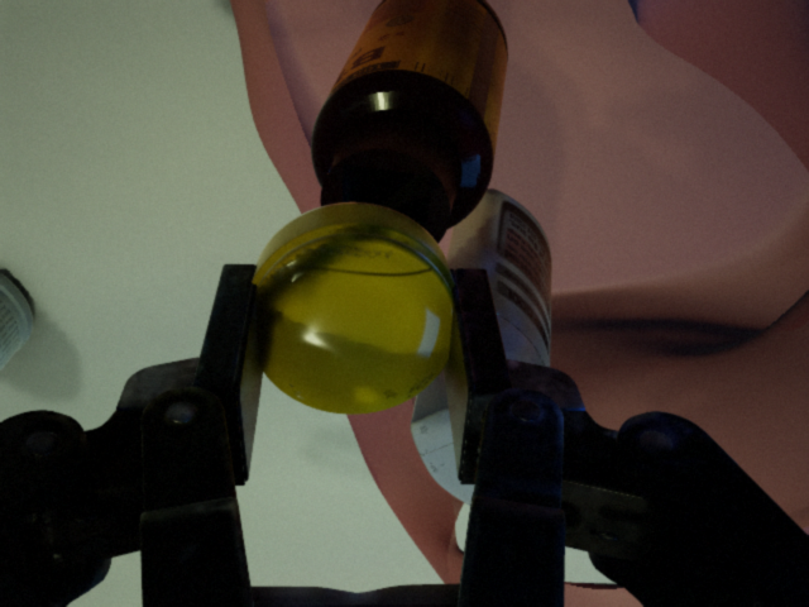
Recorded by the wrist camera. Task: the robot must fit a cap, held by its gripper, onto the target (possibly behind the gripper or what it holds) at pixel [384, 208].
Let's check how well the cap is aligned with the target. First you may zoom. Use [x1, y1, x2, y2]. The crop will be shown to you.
[160, 50, 560, 450]
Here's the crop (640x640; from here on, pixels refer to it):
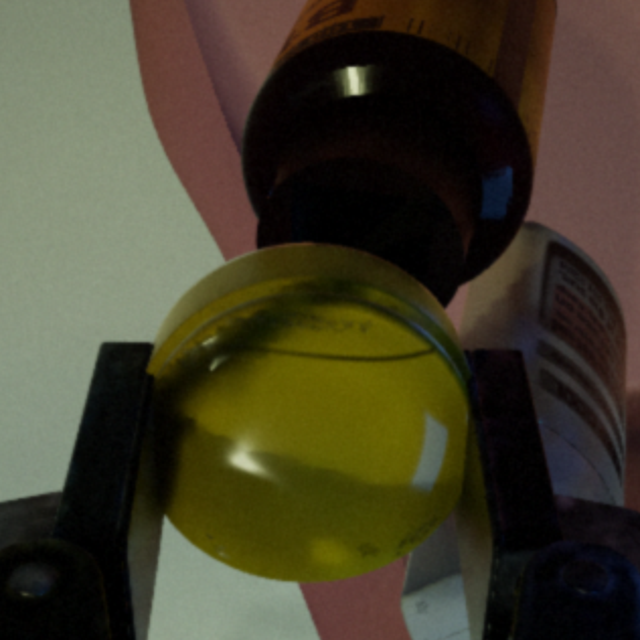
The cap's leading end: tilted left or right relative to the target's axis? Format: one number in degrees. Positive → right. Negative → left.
-10
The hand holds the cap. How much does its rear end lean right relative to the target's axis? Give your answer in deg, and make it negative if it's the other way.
10
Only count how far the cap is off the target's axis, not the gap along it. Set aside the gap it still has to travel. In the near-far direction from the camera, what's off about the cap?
It's too near the camera.
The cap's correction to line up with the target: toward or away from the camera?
Away
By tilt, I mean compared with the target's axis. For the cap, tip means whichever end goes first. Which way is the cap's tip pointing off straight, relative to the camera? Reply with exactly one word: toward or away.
away
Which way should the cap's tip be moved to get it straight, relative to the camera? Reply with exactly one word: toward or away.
toward
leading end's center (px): (307, 390)
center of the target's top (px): (359, 253)
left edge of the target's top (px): (257, 219)
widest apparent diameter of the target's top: 212 px
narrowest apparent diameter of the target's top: 179 px
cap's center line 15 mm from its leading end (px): (310, 454)
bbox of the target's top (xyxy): [256, 157, 463, 339]
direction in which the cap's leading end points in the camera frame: [-0.07, -0.51, 0.86]
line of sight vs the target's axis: 32°
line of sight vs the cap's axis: 30°
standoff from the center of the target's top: 39.9 mm
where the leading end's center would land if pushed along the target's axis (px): (360, 231)
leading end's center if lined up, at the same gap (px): (307, 414)
